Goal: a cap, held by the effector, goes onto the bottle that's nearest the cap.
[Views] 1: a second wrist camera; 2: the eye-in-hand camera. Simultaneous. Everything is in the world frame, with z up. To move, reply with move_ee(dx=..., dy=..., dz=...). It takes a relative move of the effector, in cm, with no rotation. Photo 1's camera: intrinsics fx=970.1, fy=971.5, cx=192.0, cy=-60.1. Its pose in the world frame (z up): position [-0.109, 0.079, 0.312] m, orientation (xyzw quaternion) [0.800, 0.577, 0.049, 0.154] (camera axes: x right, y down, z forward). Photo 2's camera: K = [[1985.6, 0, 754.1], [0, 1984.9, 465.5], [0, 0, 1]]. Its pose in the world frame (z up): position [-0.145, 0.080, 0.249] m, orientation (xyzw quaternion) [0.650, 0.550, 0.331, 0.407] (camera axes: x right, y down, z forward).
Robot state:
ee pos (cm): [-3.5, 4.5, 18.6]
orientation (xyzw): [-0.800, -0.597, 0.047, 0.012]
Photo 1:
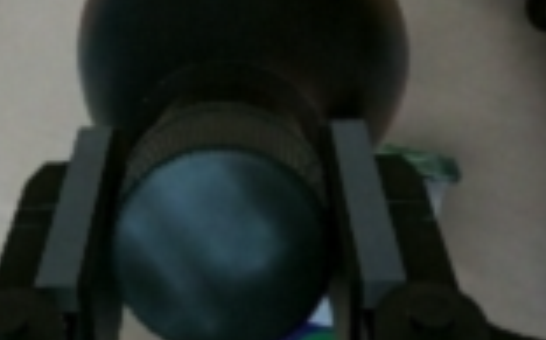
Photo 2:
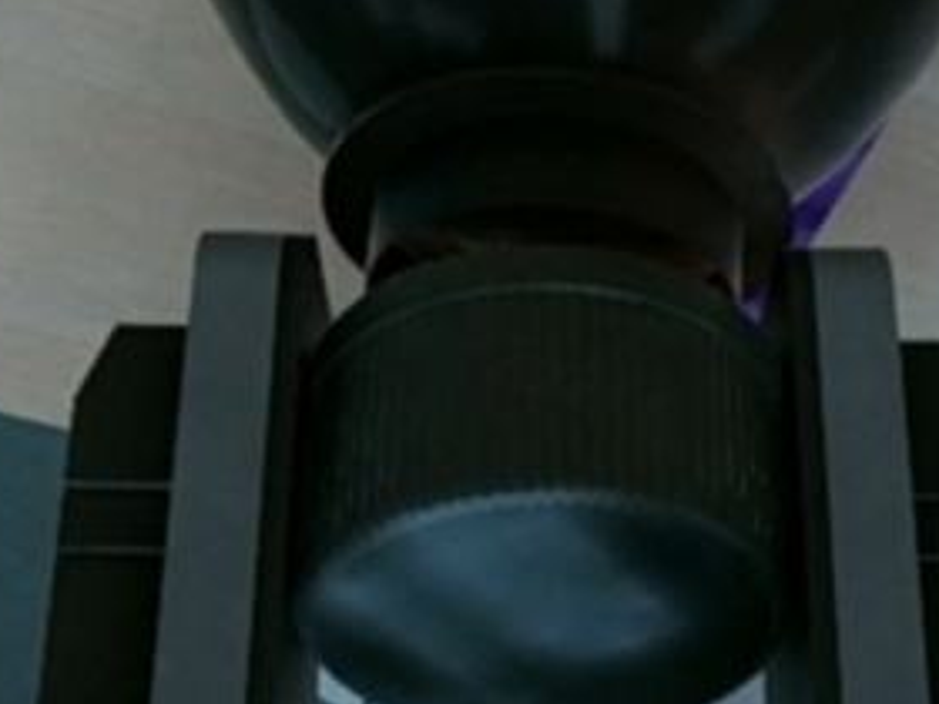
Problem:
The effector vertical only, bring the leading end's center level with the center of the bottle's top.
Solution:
move_ee(dx=0.0, dy=0.0, dz=-1.4)
